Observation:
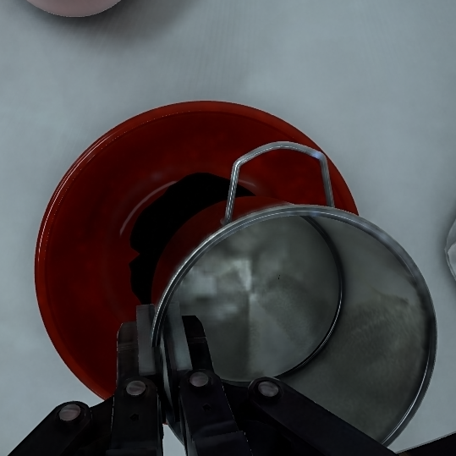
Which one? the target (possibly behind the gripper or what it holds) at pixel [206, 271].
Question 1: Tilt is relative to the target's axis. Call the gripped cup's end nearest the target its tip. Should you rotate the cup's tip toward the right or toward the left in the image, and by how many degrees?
Toward the left, 2°
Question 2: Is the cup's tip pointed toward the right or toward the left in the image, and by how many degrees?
Toward the right, 2°
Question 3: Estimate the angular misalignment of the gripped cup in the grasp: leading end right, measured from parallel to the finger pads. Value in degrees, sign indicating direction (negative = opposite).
0
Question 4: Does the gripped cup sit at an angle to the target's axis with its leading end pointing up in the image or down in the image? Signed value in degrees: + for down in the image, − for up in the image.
1
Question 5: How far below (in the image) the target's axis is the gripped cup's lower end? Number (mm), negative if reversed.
6.4
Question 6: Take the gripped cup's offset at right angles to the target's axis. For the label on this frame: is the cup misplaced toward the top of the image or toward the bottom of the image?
Bottom
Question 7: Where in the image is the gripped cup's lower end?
x=249, y=293
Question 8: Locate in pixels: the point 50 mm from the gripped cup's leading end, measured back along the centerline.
x=282, y=333
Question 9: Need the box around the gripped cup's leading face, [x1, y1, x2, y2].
[152, 197, 343, 385]
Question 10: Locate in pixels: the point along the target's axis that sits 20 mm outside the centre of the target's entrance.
x=214, y=282
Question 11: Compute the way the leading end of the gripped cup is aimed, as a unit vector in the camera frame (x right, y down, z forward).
[-0.09, -0.13, 0.99]
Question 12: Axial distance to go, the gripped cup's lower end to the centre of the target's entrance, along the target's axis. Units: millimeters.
17.6 mm
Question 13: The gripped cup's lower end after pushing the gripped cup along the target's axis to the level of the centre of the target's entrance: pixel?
x=240, y=283
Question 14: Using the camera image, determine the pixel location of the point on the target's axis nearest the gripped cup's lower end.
x=213, y=281
